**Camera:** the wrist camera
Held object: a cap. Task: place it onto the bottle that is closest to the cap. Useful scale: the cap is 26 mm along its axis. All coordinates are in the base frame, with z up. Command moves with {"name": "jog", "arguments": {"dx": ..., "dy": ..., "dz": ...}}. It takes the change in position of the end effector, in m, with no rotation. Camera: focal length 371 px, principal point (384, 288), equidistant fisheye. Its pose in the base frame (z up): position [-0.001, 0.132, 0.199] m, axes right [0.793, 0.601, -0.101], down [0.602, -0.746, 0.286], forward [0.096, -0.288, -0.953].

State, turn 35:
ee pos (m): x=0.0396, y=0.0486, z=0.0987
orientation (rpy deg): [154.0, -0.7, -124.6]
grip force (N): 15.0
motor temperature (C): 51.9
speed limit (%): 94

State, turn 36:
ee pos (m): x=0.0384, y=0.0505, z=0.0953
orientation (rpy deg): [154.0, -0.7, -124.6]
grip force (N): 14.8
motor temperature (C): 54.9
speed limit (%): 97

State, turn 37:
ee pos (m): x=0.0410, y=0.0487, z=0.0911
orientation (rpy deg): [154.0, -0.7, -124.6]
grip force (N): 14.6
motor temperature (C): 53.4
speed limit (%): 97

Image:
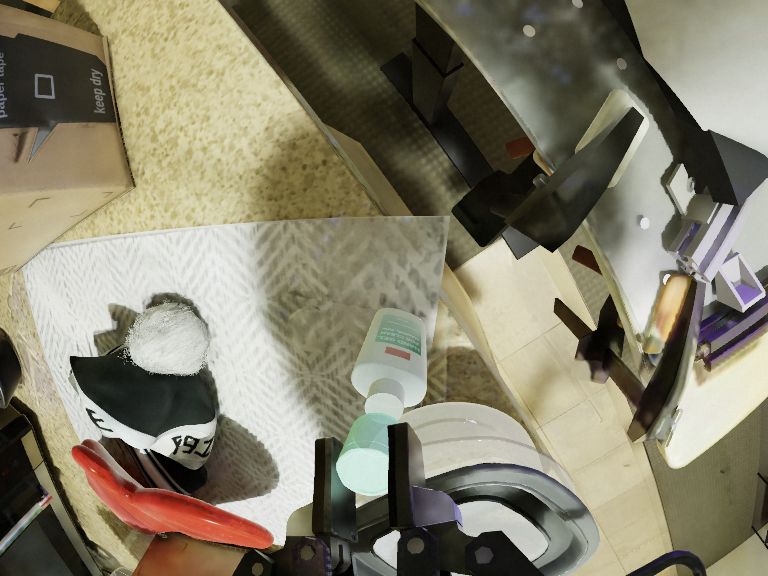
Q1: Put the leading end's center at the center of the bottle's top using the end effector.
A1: {"name": "jog", "arguments": {"dx": 0.0004, "dy": 0.0002, "dz": -0.0194}}
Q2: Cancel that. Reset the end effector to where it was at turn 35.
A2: {"name": "jog", "arguments": {"dx": -0.0014, "dy": -0.0001, "dz": 0.0076}}
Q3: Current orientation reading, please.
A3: [154.0, -0.7, -124.6]
